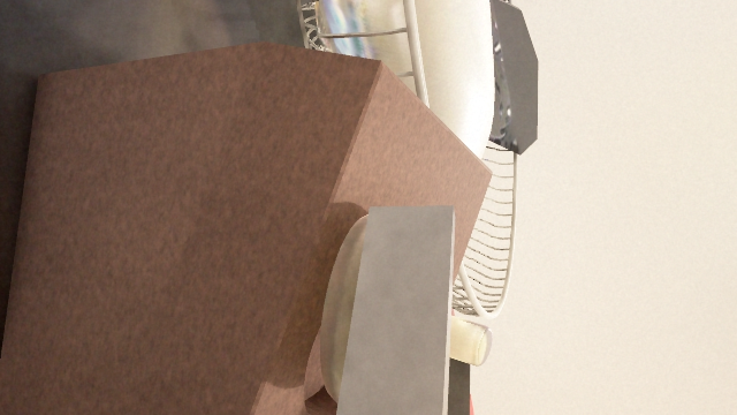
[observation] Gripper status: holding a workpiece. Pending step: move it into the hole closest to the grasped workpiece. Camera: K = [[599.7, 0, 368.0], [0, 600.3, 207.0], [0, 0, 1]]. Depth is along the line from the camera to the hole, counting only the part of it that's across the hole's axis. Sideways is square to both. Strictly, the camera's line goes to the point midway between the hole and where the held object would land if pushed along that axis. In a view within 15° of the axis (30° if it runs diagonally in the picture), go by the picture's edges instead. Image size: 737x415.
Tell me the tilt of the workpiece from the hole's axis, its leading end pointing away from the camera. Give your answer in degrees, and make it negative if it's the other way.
-10
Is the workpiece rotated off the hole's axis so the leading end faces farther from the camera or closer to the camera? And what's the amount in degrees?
10° closer
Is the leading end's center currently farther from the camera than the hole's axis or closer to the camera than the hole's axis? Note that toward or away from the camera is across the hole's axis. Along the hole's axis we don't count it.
Closer
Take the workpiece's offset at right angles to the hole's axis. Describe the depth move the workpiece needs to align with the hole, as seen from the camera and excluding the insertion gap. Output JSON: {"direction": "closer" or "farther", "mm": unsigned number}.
{"direction": "farther", "mm": 23}
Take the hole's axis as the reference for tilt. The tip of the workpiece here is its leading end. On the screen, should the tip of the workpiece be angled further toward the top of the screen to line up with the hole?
Yes
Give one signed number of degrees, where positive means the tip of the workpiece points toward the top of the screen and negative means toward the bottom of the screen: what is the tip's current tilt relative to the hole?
-12
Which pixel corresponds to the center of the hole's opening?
(359, 346)
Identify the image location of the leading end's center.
(357, 305)
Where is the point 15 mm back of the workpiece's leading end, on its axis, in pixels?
(425, 318)
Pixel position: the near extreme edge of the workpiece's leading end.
(326, 284)
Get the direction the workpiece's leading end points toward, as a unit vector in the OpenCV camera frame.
[-0.94, -0.12, 0.32]
